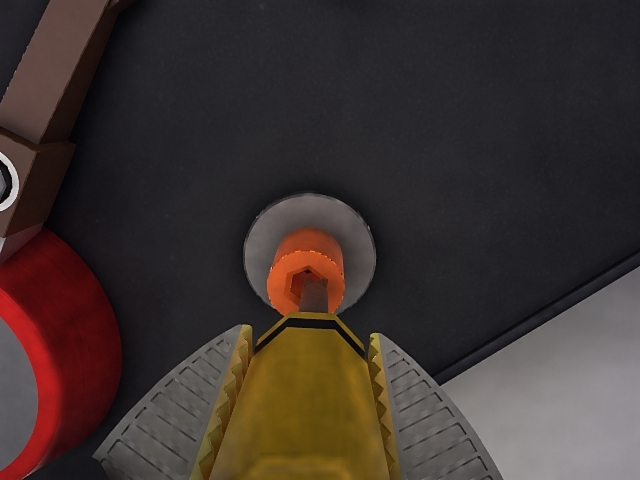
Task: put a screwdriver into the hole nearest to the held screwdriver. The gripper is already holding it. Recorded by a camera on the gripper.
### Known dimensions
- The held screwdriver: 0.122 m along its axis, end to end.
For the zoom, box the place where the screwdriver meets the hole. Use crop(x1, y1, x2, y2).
crop(270, 240, 370, 340)
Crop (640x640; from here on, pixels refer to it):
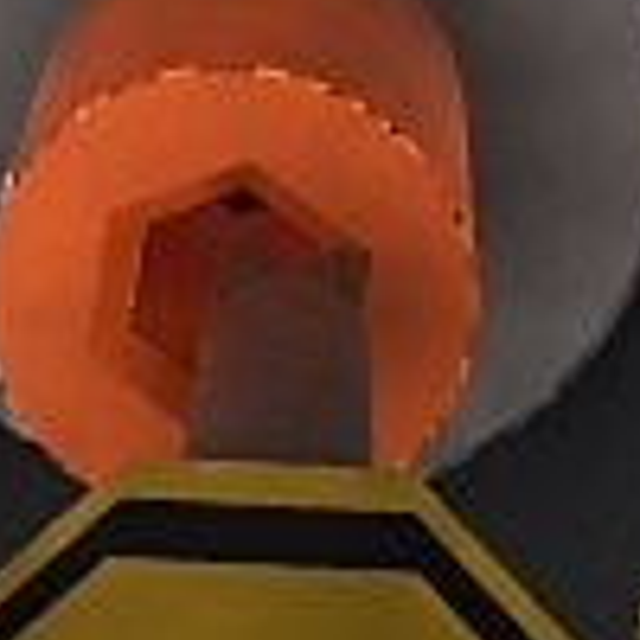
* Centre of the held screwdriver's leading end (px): [289, 304]
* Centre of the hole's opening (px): [228, 304]
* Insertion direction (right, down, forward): [0.02, -0.28, 0.96]
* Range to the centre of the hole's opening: 18.6 cm
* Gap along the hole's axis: 2 mm
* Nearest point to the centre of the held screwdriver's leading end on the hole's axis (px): [226, 317]
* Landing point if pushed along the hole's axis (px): [290, 291]
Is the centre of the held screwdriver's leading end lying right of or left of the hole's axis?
Right
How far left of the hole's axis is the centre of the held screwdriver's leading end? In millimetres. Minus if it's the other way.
-3
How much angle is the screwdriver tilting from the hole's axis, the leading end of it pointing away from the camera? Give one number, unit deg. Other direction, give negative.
+6.4
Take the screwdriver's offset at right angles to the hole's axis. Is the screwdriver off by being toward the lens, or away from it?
Toward the lens, 1 mm.
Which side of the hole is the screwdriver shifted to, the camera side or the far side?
The camera side, 1 mm.
